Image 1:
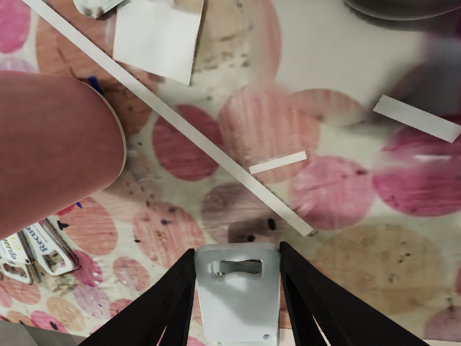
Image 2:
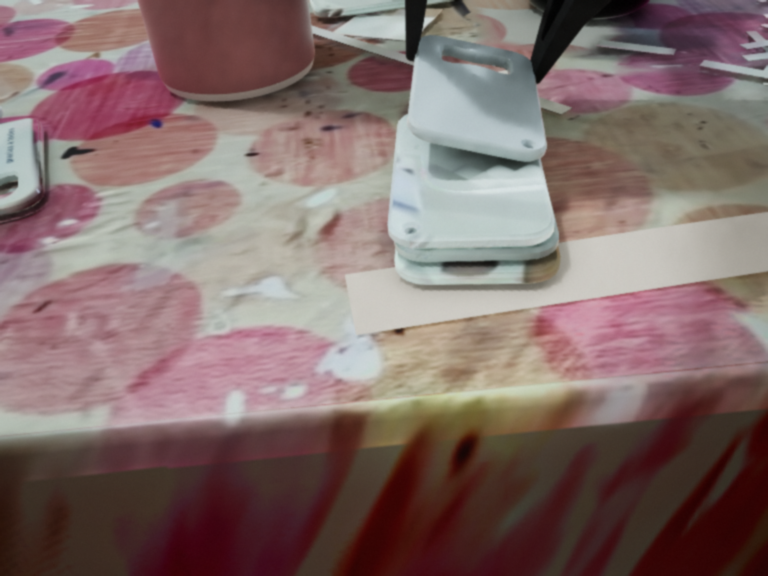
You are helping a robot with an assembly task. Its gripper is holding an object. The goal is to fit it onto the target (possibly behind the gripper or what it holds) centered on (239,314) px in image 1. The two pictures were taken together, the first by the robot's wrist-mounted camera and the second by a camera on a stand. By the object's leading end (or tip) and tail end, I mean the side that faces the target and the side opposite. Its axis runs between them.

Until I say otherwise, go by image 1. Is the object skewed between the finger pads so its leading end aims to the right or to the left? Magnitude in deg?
Hard to tell from this view: probably between 15 degrees left and 17 degrees right. A closer look or another angle would help.
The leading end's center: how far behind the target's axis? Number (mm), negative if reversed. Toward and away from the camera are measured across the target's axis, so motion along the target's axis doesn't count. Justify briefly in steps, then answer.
Image 1: leading end at (238, 293), target at (239, 314)
Image 2: leading end at (474, 97), target at (466, 163)
Let g be the gap along the axis, d the offset away from image 1's camera, and s the offset to the right in image 1
s ≈ -3.0 mm
In image 1 it looks -9.5 mm out along the axis: 0.82 g + 0.57 d + 0.01 s = -9.5
In image 2 it looks 22.8 mm out along the axis: 0.86 g - 0.49 d - 0.09 s = 22.8
Solving: g = 9.2 mm, d = -29.8 mm
=> -29.8
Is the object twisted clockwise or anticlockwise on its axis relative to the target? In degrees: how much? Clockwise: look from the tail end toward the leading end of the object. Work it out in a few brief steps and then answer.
Across its leading end, its midline runs from (199, 294) to (278, 292)
Matched to the target, that would run from (200, 295) to (278, 291)
So it's rolled about 2° clockwise
=> clockwise, 2 degrees
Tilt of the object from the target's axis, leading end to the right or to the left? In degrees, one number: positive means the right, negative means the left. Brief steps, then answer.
Leading end at (238, 293)
10 mm back along its center line: (239, 310)
If it were straight, that would be at (234, 309)
The difference has a component of 4.7 px to the right
At about 1.9 px/mm, that's 4.7 / 1.9 = 2.5 mm
Its tail end leans asin(2.5 / 10) = 14° that way, so its leading end points to the left
=> -14
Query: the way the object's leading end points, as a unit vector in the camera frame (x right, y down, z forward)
[0.01, -0.37, 0.93]
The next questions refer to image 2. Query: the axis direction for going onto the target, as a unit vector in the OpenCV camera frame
[0.07, 0.76, 0.64]
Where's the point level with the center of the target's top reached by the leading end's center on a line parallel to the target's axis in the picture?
(473, 121)
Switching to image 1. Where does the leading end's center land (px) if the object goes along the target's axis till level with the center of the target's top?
(241, 281)
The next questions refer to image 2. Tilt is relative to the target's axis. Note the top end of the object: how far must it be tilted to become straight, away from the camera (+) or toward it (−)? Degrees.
2°
